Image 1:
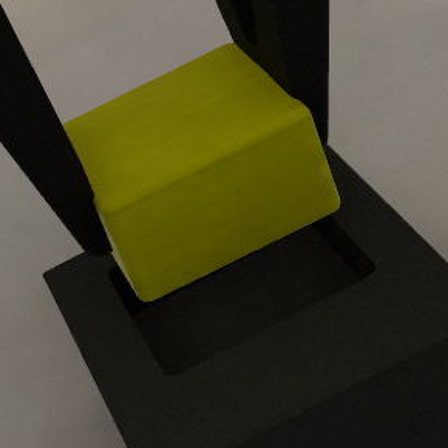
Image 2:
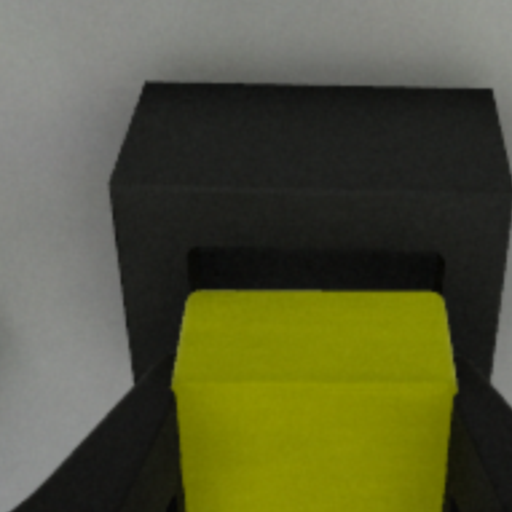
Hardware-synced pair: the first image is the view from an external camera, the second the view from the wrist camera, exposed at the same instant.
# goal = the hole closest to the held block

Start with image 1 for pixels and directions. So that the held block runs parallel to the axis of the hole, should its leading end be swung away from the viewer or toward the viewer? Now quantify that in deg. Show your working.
Leading end at (209, 213)
10 mm back along its center line: (184, 151)
If it were straight, that would be at (183, 152)
The difference has a component of 0.9 px away from the viewer
At about 3.71 px/mm, that's 0.9 / 3.71 = 0.2 mm
Its tail end leans asin(0.2 / 10) = 1° that way, so its leading end points toward the viewer
Answer: 1° away

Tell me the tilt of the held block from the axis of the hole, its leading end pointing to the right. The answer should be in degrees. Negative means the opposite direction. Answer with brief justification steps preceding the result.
Leading end at (209, 213)
10 mm back along its center line: (184, 151)
If it were straight, that would be at (183, 152)
The difference has a component of 2.0 px to the right
At about 7.81 px/mm, that's 2.0 / 7.81 = 0.3 mm
Its tail end leans asin(0.3 / 10) = 2° that way, so its leading end points to the left
Answer: -2

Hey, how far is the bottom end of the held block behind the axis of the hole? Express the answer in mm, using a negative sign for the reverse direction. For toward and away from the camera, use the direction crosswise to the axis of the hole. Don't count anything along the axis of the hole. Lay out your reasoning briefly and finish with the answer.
Image 1: leading end at (209, 213), hole at (233, 270)
Image 2: leading end at (315, 382), hole at (315, 345)
Let g be the gap along the axis, d the offset away from image 1's camera, and s the offset to the right in image 1
s ≈ 0.1 mm
In image 1 it looks 8.2 mm out along the axis: 0.83 g + 0.55 d = 8.2
In image 2 it looks 4.2 mm out along the axis: 0.69 g - 0.72 d + 0.06 s = 4.2
Solving: g = 8.4 mm, d = 2.2 mm
Answer: 2.2
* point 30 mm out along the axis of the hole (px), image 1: (153, 84)
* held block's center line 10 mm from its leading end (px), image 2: (314, 449)
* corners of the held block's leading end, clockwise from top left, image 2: (185, 286), (445, 287), (430, 467), (201, 466)
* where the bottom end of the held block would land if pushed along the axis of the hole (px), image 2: (318, 332)
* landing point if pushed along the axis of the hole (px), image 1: (230, 262)
